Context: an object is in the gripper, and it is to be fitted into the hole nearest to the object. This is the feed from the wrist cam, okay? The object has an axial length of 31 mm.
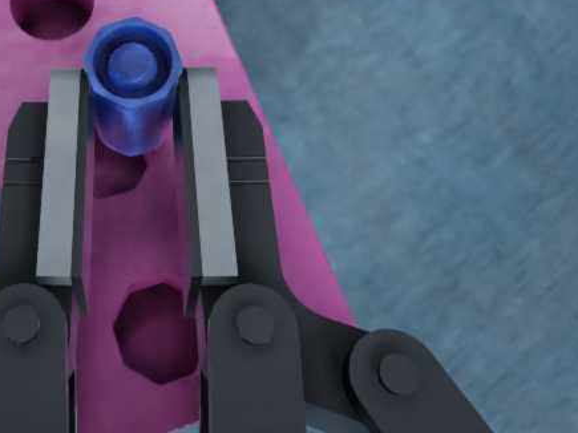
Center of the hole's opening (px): (103, 150)
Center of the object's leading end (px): (132, 118)
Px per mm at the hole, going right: 4.7
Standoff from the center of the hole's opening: 13.2 mm
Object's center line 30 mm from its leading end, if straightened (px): (135, 64)
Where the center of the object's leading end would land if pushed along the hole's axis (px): (132, 137)
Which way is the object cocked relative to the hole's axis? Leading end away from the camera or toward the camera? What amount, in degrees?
Toward, 1°
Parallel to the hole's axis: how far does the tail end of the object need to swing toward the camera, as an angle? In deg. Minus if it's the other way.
1
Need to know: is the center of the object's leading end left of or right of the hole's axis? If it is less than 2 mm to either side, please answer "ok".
Right
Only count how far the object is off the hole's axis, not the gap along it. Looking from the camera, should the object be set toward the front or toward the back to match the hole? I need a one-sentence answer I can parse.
It should be set toward the front.
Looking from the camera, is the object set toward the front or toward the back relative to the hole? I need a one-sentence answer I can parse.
It is set toward the back.
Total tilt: 1°
